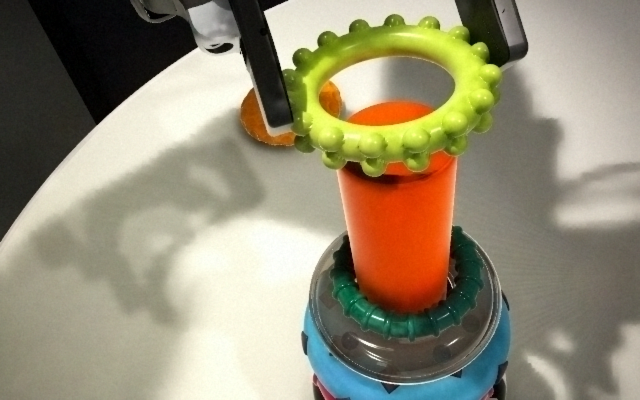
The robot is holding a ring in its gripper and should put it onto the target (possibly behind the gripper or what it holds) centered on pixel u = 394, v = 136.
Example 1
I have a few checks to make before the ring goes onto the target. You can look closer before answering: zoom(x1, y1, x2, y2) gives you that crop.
zoom(140, 0, 510, 370)
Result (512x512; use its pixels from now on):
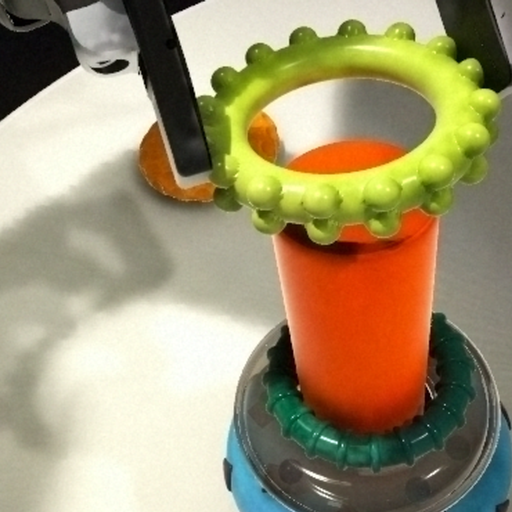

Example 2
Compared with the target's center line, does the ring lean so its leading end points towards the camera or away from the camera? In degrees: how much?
towards, 2°

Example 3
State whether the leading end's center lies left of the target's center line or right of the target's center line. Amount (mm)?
left, 2 mm

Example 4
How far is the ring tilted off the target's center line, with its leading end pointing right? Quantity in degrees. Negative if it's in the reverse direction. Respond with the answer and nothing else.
+1

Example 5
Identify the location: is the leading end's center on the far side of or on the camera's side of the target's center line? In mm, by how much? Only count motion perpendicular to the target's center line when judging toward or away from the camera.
far side, 4 mm

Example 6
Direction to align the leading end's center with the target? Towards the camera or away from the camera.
towards

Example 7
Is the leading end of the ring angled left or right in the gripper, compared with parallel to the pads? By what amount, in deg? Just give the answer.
0°
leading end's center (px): x=341, y=148
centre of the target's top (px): x=352, y=188
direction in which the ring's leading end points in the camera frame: [0.15, 0.69, 0.71]
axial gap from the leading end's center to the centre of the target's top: 8 mm
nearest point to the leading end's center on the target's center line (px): x=350, y=160
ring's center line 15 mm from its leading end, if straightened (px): x=338, y=93
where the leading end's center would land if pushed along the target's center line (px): x=343, y=176
